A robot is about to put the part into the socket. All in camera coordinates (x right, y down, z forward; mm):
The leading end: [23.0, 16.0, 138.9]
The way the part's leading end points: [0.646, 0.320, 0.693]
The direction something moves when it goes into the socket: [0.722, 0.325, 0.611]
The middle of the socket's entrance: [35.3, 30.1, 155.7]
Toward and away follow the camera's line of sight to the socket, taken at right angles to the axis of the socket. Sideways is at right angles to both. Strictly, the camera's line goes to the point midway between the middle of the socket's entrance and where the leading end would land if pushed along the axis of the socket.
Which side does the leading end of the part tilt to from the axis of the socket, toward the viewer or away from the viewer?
Away
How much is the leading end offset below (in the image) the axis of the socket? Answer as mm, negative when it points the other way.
-7
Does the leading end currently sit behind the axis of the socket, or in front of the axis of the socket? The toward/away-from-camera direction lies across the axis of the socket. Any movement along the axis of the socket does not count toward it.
In front
